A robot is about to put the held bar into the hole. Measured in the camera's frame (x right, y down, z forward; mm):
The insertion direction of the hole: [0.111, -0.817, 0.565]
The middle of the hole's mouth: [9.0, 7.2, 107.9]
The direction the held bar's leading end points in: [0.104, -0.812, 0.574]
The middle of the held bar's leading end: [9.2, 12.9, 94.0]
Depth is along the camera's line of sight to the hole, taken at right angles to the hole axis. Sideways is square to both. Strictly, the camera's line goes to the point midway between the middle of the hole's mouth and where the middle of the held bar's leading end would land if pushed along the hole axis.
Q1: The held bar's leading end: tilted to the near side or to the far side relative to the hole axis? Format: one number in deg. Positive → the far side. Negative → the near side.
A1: 1

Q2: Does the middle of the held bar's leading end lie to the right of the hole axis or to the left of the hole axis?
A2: Right

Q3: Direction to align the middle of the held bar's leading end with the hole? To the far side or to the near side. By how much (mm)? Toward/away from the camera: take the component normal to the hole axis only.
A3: Far side, 8 mm

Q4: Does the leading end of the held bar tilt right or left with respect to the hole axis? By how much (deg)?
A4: 0°
